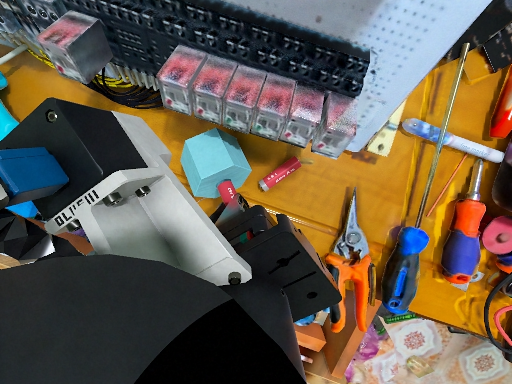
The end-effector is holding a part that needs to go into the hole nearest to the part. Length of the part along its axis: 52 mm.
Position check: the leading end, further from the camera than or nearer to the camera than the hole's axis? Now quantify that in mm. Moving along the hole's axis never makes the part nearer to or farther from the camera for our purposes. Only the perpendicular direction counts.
Can't tell exactly from this view: somewhere between 11.0 mm nearer and 1.0 mm nearer. A closer look or another angle would help.
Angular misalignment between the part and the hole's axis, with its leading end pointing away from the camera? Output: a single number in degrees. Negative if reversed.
-2
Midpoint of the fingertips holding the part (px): (233, 203)
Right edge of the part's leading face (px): (231, 181)
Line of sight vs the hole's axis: 65°
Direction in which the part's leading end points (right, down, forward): [-0.43, -0.85, 0.31]
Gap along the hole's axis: 5.3 mm
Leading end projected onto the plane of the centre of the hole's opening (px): (222, 179)
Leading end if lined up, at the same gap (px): (225, 188)
